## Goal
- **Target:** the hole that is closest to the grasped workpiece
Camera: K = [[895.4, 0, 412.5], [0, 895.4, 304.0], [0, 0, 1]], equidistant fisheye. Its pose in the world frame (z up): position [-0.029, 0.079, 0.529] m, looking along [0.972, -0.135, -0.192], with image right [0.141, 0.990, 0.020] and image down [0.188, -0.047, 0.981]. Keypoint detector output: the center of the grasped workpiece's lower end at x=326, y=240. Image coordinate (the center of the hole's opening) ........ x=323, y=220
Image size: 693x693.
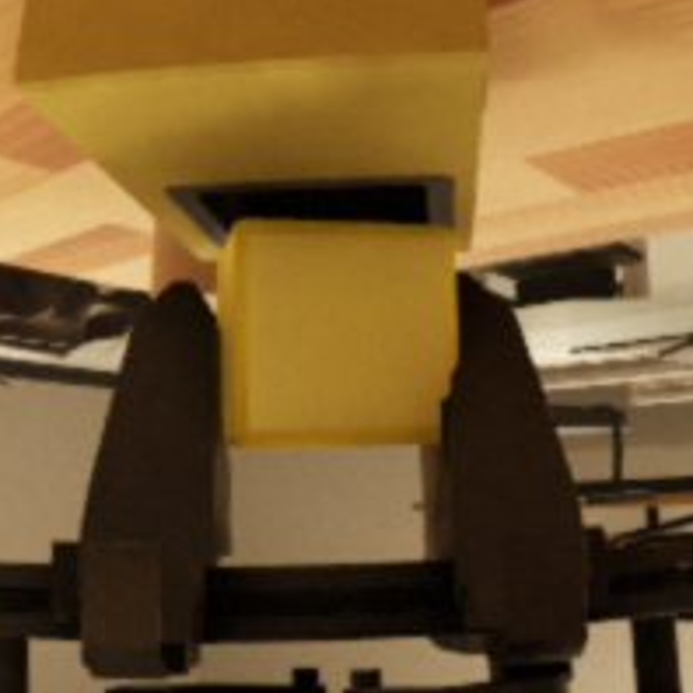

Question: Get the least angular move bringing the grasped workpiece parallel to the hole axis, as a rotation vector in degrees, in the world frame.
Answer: [0, -3, 0]

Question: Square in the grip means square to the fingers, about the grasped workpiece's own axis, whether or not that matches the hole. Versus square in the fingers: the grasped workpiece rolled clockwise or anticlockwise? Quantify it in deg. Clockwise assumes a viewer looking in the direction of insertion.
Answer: Clockwise, 10°

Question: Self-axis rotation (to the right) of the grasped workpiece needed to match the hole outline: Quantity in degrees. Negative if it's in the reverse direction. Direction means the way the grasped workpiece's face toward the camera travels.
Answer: -19

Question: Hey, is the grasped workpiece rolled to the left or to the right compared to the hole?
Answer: Right

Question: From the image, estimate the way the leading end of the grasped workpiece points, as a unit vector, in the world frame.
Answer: [-0.06, 0.00, -1.00]

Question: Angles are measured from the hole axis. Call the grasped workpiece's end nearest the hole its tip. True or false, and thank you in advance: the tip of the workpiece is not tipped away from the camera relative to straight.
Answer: True

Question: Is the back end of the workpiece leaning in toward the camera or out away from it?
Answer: away

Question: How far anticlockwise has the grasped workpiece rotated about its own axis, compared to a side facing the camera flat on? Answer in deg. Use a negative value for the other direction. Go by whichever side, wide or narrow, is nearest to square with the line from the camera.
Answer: -12

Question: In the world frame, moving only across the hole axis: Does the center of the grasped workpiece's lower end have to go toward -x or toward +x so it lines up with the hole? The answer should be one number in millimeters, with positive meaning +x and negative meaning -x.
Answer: 0.2

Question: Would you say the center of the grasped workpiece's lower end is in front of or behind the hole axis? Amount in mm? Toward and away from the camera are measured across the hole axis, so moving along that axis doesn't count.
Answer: In front, 0.3 mm
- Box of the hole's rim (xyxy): [193, 184, 430, 249]
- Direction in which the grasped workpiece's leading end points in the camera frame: [-0.03, -0.99, 0.13]
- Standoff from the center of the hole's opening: 3.1 mm
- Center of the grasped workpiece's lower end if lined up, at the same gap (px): x=322, y=241
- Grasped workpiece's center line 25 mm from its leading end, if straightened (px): x=327, y=413
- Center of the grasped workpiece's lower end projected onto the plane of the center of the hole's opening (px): x=326, y=220
